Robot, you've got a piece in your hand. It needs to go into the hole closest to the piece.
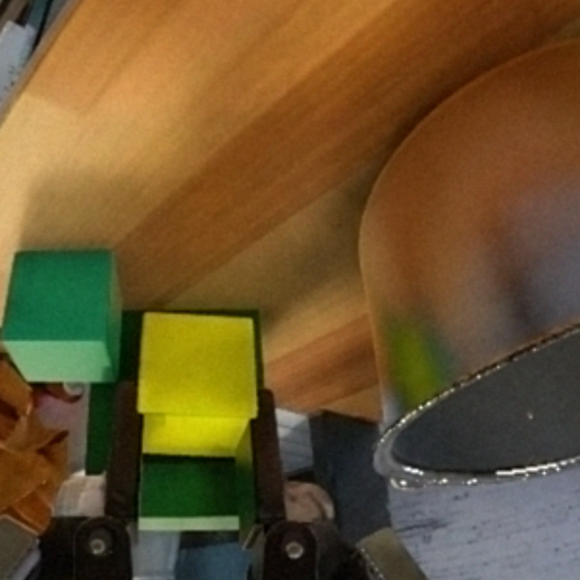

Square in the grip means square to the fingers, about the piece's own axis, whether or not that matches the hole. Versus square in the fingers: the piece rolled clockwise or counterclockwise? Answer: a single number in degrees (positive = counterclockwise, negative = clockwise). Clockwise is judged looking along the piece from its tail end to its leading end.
0.3
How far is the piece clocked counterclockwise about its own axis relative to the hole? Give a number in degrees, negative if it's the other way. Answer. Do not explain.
-1.5
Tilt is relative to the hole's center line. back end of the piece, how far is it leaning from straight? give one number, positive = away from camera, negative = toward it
+4.5°
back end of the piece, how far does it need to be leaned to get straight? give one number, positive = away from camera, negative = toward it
-4.5°
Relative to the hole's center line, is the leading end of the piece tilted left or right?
left
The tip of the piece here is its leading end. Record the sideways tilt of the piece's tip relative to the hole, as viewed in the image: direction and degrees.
Left, 4.8°
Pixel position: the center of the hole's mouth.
(189, 415)
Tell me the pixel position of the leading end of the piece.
(188, 409)
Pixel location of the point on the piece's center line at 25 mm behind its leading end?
(196, 369)
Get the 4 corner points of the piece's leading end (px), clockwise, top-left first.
(141, 363), (235, 368), (238, 457), (135, 453)
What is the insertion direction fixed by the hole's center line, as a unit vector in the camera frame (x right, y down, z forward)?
[0.01, 0.51, 0.86]
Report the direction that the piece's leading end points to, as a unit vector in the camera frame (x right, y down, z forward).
[-0.07, 0.57, 0.82]
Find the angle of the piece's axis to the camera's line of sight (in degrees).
24.7 degrees
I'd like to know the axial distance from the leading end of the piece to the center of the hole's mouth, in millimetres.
7 mm
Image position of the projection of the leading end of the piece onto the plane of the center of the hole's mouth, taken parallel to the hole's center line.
(188, 416)
